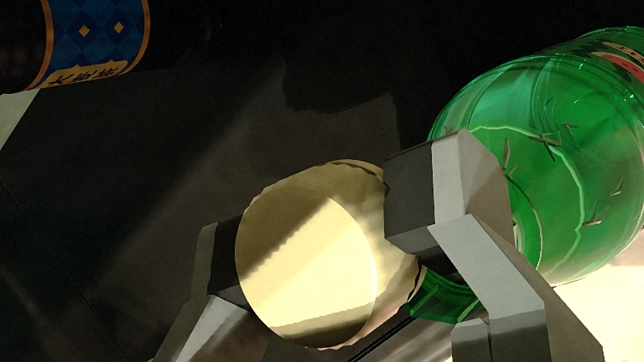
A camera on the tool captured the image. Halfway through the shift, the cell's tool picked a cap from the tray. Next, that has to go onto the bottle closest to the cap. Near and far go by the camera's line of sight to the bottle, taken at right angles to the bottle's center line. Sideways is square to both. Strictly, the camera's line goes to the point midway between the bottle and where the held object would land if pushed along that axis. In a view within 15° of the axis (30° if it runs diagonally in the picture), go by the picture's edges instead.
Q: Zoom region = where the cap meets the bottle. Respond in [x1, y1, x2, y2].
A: [210, 42, 530, 362]
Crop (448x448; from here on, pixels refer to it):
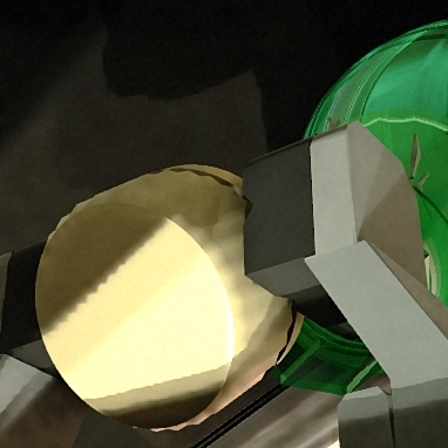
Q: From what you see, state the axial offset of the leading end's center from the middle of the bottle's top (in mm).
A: 10 mm
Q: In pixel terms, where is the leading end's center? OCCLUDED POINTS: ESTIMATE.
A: [201, 276]
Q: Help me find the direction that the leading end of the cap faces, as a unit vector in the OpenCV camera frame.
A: [0.51, -0.20, 0.84]
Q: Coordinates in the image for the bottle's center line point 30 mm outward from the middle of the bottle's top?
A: [214, 396]
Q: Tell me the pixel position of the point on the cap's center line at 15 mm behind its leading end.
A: [143, 308]
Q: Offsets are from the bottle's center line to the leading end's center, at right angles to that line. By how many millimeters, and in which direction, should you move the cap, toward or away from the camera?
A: 5 mm toward the camera
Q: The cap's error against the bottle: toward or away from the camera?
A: Away
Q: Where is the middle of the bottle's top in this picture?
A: [312, 310]
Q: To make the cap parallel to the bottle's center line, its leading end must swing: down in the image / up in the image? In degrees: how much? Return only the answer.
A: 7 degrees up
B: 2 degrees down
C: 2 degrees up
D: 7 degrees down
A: C
